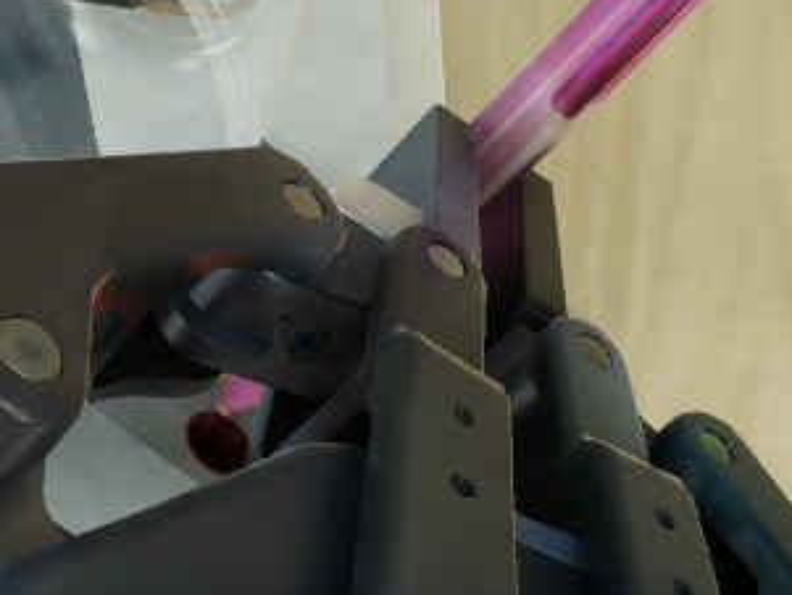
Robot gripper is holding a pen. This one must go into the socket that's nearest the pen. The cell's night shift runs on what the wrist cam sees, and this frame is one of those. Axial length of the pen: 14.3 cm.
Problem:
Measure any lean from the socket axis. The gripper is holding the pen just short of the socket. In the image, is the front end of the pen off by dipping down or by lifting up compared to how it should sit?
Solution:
down
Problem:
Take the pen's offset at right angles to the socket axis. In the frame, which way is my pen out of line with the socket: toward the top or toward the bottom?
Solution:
top
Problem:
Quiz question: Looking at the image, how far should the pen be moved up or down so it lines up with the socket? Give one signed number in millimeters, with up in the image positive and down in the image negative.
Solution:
-4.2 mm
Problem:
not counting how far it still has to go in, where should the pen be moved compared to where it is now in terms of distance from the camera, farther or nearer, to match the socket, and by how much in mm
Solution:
nearer, 3.0 mm
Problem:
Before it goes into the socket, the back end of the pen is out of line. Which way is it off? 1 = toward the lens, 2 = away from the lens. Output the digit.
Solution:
2
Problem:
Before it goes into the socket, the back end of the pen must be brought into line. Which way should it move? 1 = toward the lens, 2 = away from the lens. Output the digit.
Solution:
1
